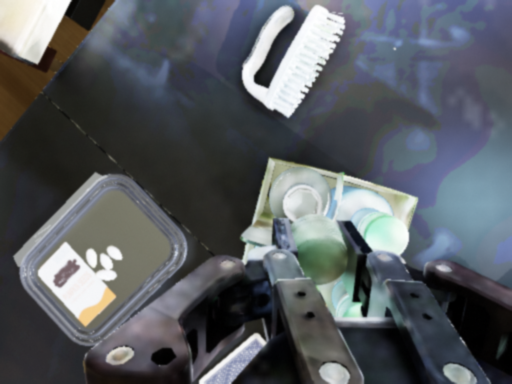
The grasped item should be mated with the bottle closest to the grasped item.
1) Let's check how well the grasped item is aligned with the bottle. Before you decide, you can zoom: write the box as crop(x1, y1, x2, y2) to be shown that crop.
crop(230, 170, 360, 300)
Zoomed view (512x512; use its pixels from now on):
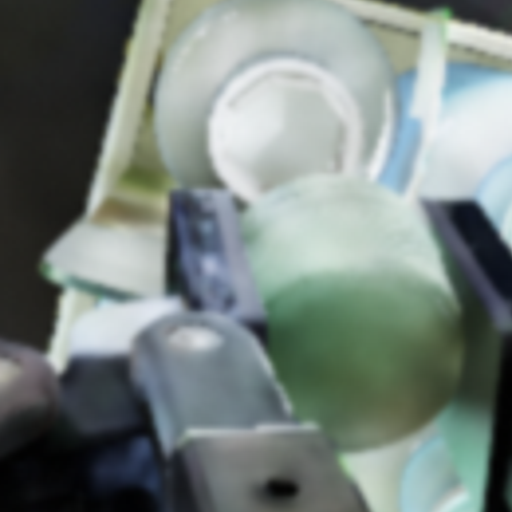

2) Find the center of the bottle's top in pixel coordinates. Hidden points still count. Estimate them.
(289,143)

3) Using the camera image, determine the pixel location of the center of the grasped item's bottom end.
(324,265)

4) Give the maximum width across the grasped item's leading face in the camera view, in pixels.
210

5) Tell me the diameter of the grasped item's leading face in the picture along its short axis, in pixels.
176

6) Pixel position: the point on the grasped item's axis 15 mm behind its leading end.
(346,338)

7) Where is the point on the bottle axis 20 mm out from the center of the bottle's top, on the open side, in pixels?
(295,157)

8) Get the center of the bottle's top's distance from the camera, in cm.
20.9 cm

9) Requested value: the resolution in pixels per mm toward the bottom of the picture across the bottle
6.7

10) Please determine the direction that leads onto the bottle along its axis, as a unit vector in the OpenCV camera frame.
[0.09, -0.05, 0.99]

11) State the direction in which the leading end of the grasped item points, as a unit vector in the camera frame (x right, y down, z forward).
[-0.01, -0.42, 0.91]

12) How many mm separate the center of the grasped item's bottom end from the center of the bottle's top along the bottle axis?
Can't tell exactly from nearly end-on: about 26 to 48 mm. A side view would settle it.

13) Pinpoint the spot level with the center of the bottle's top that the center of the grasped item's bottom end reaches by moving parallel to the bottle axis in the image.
(306,215)

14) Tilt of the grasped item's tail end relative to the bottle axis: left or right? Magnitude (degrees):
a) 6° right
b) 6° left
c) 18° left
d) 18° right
a

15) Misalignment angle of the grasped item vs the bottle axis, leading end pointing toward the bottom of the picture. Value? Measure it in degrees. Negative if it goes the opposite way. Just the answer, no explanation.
-22

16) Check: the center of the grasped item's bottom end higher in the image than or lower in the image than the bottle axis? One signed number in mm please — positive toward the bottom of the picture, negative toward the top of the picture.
+11

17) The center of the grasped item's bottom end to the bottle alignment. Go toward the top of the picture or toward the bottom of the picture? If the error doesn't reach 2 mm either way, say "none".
up
